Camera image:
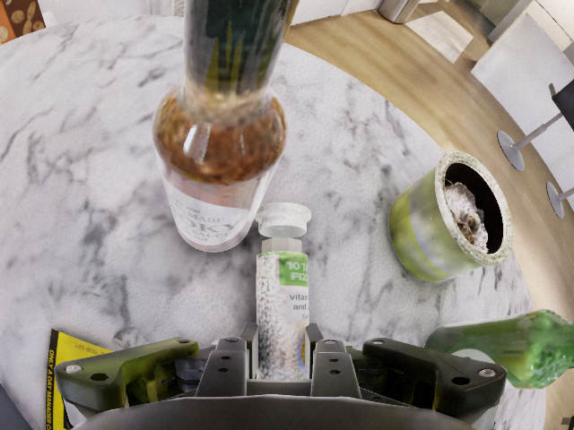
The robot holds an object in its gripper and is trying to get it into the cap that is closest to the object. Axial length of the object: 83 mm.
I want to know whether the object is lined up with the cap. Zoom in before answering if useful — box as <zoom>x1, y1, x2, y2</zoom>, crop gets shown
<zoom>150, 190, 380, 420</zoom>
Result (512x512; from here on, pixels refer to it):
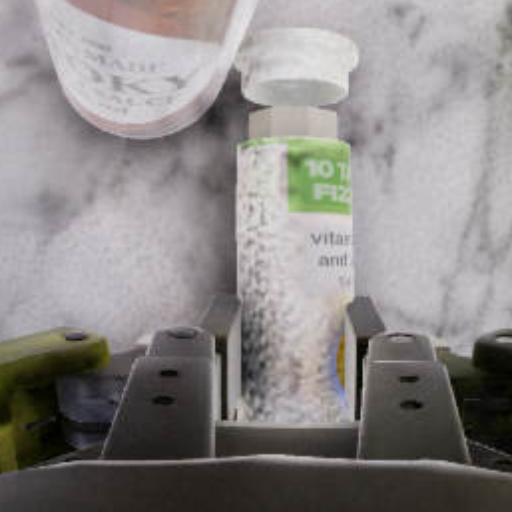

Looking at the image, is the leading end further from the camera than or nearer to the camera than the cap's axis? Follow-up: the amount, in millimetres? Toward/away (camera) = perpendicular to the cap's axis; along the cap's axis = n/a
2.6 mm nearer

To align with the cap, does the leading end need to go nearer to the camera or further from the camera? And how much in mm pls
2.6 mm further

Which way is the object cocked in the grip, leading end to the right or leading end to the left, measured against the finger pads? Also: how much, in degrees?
0°

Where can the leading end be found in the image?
(294, 116)

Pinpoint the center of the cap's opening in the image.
(295, 93)

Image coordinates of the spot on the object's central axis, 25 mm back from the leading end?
(294, 212)

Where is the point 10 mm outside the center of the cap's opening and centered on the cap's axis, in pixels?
(295, 130)

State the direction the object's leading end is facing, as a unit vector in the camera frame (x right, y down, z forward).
[-0.01, -0.94, 0.33]

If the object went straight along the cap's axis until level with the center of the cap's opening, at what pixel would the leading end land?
(294, 90)

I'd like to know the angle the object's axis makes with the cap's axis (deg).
1
